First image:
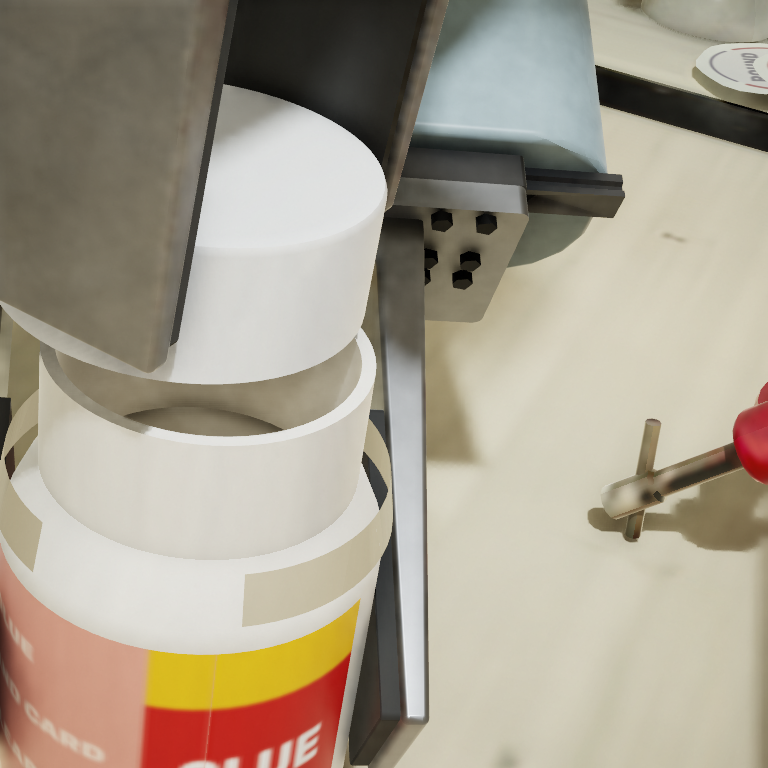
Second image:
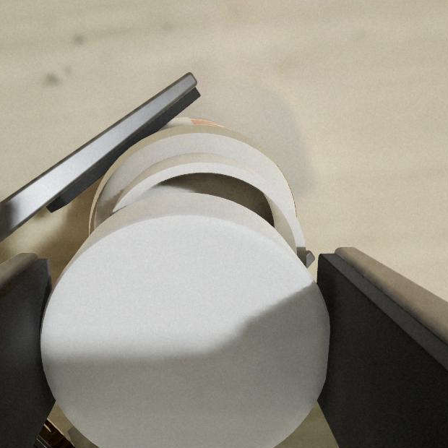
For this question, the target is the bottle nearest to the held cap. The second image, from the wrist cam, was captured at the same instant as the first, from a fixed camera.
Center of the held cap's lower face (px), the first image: [181, 280]

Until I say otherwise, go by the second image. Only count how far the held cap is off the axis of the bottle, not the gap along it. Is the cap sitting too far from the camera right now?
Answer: Yes

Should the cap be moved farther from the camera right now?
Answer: No
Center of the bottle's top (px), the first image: [211, 345]
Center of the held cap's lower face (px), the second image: [184, 314]

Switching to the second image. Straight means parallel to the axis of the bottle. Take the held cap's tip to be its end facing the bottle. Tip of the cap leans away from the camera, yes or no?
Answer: Yes

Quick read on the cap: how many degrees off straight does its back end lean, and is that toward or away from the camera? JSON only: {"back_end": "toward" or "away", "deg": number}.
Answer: {"back_end": "toward", "deg": 2}
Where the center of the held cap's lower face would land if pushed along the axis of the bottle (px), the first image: [178, 315]
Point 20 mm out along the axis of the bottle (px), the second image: [206, 307]

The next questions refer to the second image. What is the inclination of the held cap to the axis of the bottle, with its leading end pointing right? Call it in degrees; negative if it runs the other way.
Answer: 1

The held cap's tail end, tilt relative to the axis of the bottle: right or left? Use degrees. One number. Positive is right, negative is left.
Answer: -1
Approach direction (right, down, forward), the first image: [-0.14, 0.83, 0.53]

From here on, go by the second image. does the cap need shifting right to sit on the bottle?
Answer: yes
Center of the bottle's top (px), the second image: [201, 269]
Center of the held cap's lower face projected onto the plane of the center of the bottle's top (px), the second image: [183, 303]
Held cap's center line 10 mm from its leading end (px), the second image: [184, 334]
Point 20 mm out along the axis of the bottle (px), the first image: [223, 217]
